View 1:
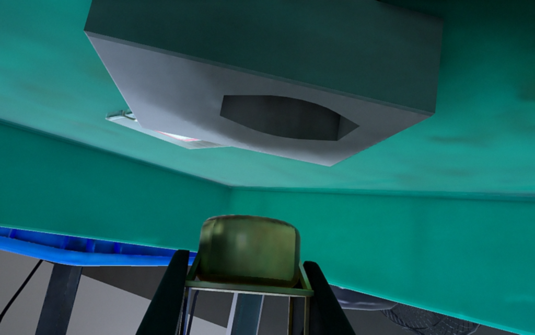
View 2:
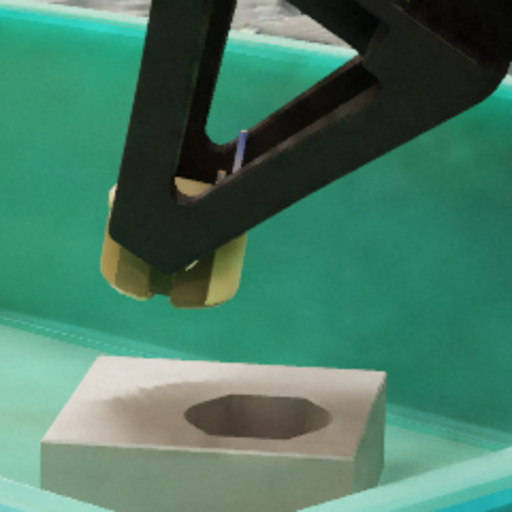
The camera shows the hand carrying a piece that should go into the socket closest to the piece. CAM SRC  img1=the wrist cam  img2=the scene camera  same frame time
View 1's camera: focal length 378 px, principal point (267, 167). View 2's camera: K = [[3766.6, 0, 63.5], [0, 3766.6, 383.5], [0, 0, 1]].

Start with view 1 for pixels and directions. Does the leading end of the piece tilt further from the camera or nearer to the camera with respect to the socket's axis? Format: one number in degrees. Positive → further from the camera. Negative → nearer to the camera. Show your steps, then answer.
If it were straight, the piece would be seen about 88° from end-on
It's seen about 79° from end-on
Its back end leans 88 - 79 = 9° nearer to the camera, so its leading end points further from the camera
Answer: 9

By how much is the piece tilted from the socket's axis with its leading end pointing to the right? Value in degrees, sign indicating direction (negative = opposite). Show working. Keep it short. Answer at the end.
Leading end at (250, 223)
20 mm back along its center line: (244, 303)
If it were straight, that would be at (237, 301)
The difference has a component of 7.4 px to the right
At about 3.97 px/mm, that's 7.4 / 3.97 = 1.9 mm
Its back end leans asin(1.9 / 20) = 5° that way, so its leading end points to the left
Answer: -5

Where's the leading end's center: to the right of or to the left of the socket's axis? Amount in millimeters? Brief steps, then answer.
Leading end at (250, 223), socket at (285, 120)
Gap along the axis ≈ 23.7 mm
Pushed straight in, it lands at (266, 137)
Its miss has a component of 16.5 px to the left
Scale that way ≈ 3.93 px/mm
Offset = 16.5 / 3.93 = 4.2 mm
Answer: 4.2 mm left

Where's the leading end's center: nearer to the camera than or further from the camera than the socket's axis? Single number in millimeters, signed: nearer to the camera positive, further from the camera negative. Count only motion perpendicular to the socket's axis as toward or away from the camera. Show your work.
View 1: leading end at (250, 223), socket at (285, 120)
View 2: leading end at (166, 288), socket at (258, 416)
Let g be the gap along the axis, d the offset away from view 1's camera, and s the offset to the right in view 1
s ≈ -4.2 mm
In view 1 it looks 28.1 mm out along the axis: 0.95 g + 0.31 d + 0.01 s = 28.1
In view 2 it looks -18.0 mm across the axis (right is positive): -1.0 d + 0.02 s = -18.0
Solving: g = 23.8 mm, d = 17.9 mm
Answer: -17.9
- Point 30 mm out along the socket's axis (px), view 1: (263, 251)
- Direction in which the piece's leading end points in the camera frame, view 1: [0.07, -0.94, 0.33]
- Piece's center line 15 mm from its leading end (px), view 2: (179, 215)
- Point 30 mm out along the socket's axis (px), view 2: (261, 263)
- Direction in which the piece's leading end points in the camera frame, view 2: [-0.16, 0.92, 0.35]
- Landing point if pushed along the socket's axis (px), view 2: (164, 408)
